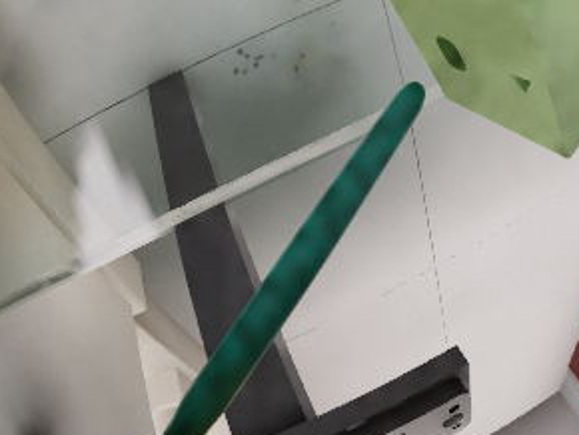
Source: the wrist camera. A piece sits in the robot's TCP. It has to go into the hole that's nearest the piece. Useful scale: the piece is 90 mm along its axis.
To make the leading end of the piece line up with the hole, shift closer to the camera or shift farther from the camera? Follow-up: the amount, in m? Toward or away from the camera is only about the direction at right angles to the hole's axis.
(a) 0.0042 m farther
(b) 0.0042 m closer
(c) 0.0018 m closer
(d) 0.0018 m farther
c
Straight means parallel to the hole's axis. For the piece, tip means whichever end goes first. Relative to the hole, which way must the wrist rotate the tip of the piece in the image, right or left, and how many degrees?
Right, 8 degrees
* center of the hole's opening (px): (451, 54)
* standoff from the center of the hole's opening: 0.0071 m
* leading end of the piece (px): (419, 85)
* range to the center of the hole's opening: 8.2 cm
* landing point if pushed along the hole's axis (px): (446, 55)
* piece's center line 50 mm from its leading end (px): (244, 346)
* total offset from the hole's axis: 0.0018 m
